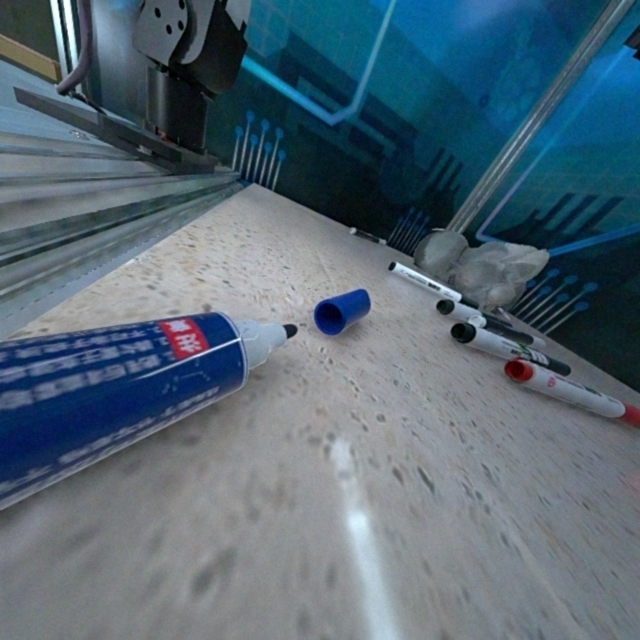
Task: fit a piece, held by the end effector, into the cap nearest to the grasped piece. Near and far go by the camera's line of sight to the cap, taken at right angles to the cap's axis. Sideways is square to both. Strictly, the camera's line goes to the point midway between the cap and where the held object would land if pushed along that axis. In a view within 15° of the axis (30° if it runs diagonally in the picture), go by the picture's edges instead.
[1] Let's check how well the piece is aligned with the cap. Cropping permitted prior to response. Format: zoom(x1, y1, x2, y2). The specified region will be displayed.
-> zoom(160, 200, 360, 400)
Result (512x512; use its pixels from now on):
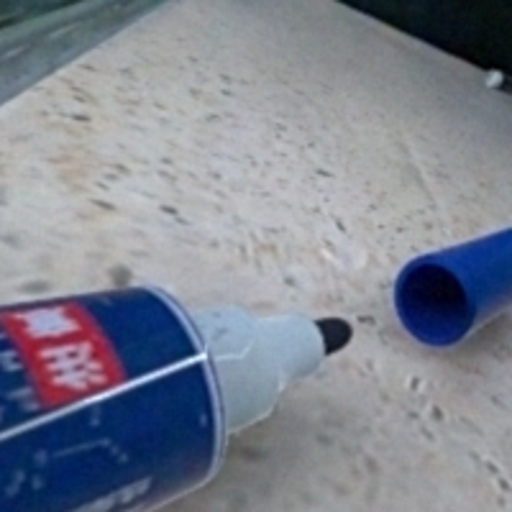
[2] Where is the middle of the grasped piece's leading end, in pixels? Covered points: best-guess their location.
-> (348, 329)
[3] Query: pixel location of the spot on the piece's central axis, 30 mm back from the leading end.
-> (90, 410)
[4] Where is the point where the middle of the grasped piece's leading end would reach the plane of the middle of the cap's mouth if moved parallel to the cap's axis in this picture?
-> (436, 290)
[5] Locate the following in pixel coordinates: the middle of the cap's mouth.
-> (432, 301)
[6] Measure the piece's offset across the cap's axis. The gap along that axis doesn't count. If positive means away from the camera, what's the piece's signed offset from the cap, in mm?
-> -1.5 mm
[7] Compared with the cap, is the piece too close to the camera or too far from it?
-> Too close
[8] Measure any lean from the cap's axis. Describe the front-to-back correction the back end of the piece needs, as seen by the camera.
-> Leaning toward the camera
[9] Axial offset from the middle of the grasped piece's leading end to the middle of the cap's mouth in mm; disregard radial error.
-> 22.7 mm
